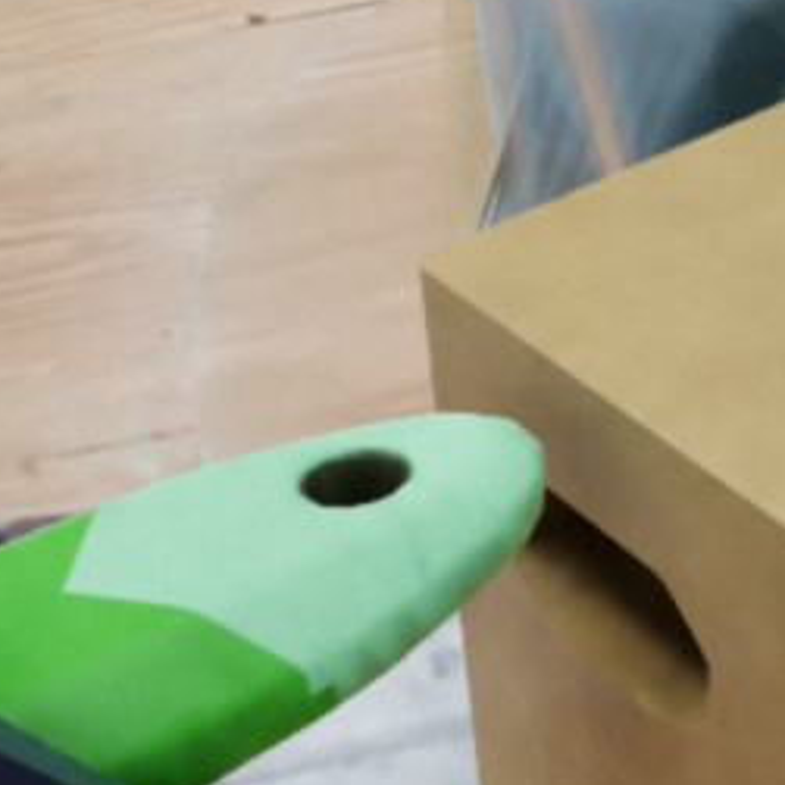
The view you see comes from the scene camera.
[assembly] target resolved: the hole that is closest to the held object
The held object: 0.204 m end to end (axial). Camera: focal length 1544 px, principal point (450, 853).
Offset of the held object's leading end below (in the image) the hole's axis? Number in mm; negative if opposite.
-14.0

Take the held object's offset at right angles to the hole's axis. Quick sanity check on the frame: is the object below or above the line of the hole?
Above

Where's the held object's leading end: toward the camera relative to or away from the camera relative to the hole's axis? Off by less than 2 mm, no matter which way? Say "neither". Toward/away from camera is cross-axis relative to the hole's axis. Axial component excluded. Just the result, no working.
Toward

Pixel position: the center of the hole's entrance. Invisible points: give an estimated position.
(600, 603)

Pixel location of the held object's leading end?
(530, 451)

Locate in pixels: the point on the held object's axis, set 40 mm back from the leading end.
(84, 671)

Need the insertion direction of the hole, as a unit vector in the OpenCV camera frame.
[0.83, -0.47, 0.30]

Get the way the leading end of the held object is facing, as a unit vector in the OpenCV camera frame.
[0.83, -0.48, 0.29]

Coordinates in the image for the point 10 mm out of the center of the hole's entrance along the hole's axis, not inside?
(508, 652)

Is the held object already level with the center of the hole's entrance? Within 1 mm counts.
No

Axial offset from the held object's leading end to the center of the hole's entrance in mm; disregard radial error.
4.8 mm

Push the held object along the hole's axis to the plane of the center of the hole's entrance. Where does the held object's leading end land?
(578, 427)
